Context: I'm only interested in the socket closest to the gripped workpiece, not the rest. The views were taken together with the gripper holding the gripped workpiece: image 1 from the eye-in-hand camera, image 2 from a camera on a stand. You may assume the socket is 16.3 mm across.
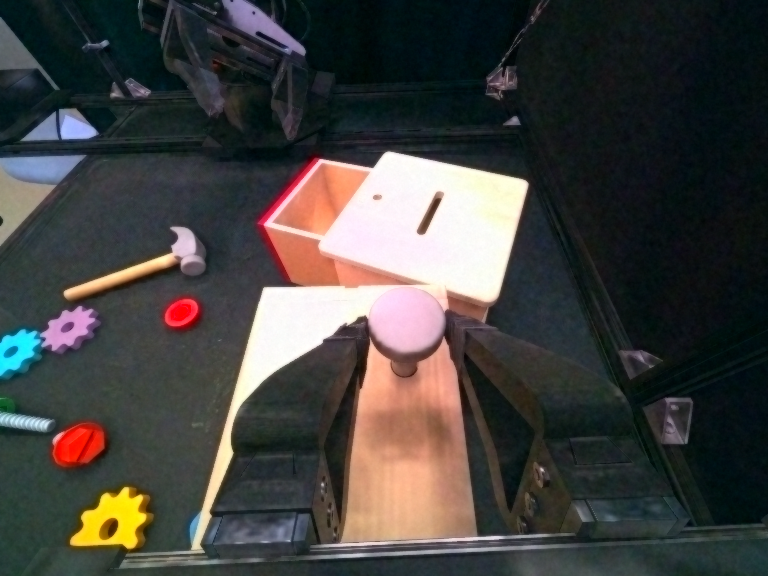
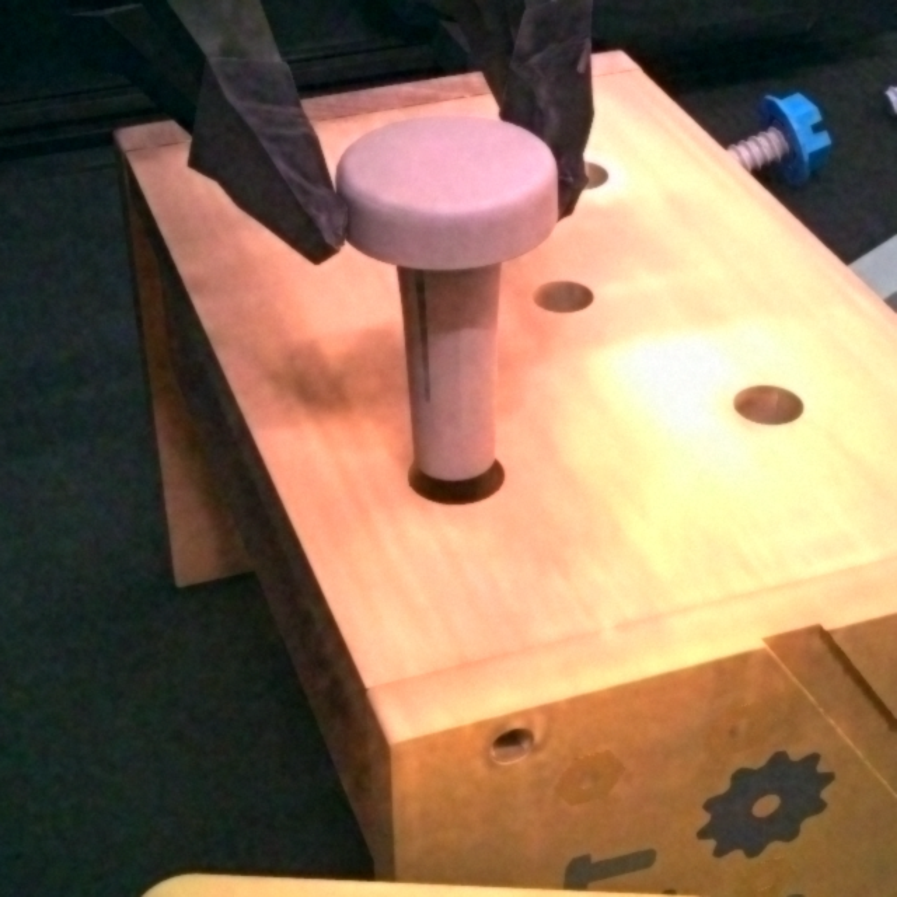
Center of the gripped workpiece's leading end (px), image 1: x=404, y=364
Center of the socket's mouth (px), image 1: x=404, y=363
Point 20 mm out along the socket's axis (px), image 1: x=404, y=349
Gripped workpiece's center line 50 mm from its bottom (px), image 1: x=406, y=323
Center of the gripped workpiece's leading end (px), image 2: x=454, y=457
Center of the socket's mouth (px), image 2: x=456, y=474
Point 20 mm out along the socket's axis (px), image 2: x=455, y=376
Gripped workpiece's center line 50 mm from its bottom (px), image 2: x=446, y=192
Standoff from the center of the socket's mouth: 2.3 mm
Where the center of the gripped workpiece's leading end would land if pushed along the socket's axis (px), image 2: x=454, y=469
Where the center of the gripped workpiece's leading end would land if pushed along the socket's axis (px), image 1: x=404, y=366
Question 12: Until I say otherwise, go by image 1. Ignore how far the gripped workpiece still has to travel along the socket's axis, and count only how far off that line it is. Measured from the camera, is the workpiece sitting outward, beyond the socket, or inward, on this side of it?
Inward
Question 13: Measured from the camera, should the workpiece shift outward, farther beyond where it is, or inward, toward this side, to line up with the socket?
Outward
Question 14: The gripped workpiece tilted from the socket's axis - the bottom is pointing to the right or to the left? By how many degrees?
Left, 1°
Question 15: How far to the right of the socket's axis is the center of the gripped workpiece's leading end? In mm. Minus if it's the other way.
-0.3
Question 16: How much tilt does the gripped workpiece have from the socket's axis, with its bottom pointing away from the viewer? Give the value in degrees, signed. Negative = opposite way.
1
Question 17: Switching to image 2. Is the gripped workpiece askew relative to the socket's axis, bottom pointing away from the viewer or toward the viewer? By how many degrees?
0°
